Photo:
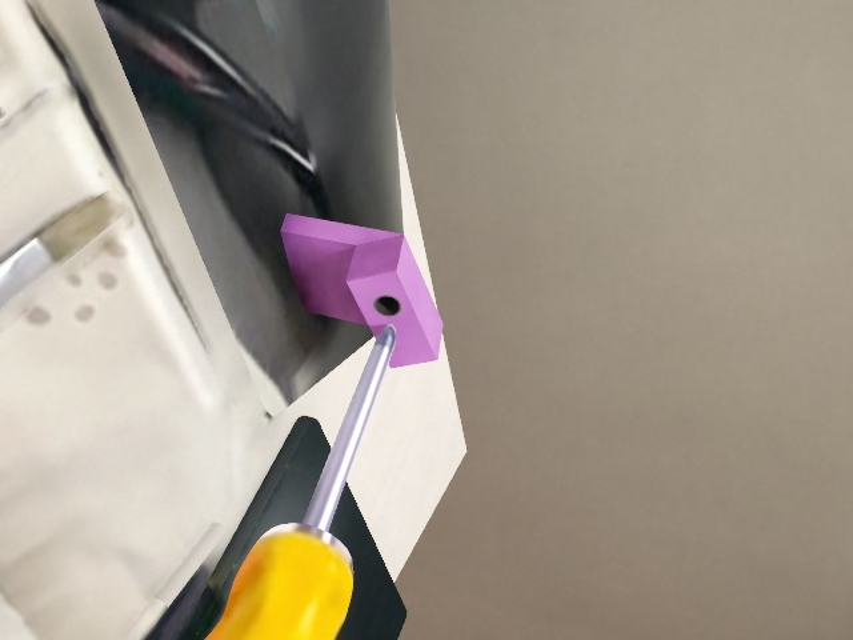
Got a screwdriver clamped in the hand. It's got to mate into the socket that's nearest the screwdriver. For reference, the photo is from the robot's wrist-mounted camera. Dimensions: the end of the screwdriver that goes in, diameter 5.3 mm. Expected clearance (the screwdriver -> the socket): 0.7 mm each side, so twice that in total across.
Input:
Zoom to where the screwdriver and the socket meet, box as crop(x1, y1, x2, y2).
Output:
crop(320, 250, 500, 430)
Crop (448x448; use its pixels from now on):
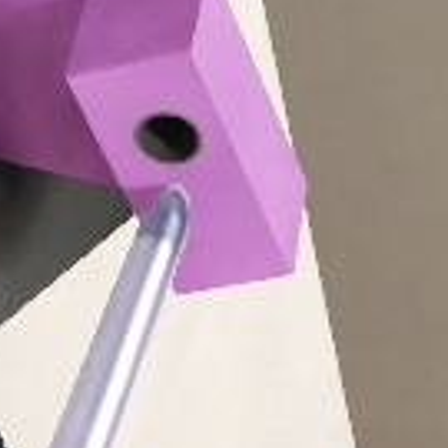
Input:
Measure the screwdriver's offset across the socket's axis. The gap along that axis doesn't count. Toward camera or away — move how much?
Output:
7 mm toward the camera.
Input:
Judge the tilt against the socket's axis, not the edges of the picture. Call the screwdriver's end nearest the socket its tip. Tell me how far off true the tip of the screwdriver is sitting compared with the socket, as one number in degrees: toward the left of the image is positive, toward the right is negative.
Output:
-6°
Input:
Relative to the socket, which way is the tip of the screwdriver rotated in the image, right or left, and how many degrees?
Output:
Right, 6 degrees
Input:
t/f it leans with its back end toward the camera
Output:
true
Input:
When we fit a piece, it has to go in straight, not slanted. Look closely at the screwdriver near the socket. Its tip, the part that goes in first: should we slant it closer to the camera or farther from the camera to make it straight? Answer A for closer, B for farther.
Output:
A
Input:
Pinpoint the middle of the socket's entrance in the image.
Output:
[168, 138]
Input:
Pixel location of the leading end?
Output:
[178, 192]
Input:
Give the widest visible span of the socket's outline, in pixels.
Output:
62 px
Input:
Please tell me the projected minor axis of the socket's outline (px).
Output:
46 px
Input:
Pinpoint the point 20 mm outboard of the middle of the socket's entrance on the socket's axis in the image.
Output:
[140, 268]
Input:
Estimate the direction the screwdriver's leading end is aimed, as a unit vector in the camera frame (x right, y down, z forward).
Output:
[0.17, -0.52, 0.83]
